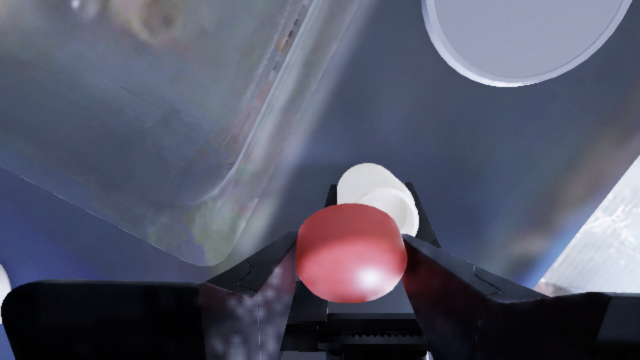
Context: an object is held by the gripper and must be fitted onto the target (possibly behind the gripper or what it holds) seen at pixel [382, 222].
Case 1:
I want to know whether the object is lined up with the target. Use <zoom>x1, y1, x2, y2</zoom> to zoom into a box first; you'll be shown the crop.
<zoom>190, 90, 460, 360</zoom>
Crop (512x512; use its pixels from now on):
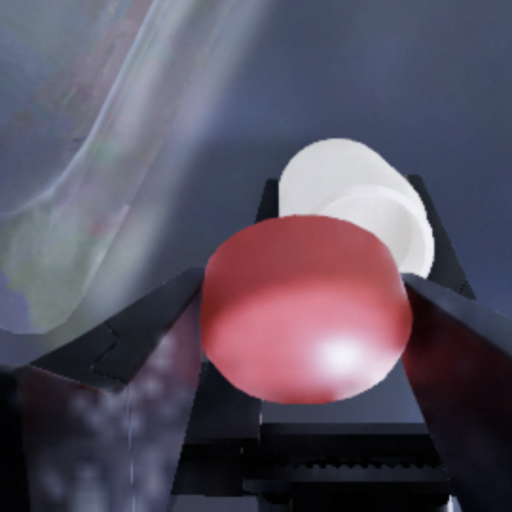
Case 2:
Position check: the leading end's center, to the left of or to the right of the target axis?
Left
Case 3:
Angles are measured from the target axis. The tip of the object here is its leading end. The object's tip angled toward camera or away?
toward
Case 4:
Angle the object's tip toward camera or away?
away
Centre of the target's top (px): [364, 251]
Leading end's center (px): [299, 287]
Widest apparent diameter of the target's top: 140 px
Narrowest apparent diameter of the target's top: 128 px
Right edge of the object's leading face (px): [397, 267]
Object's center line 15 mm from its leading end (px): [305, 348]
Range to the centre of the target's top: 12.8 cm
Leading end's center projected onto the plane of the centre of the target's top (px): [296, 257]
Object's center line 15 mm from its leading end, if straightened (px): [303, 321]
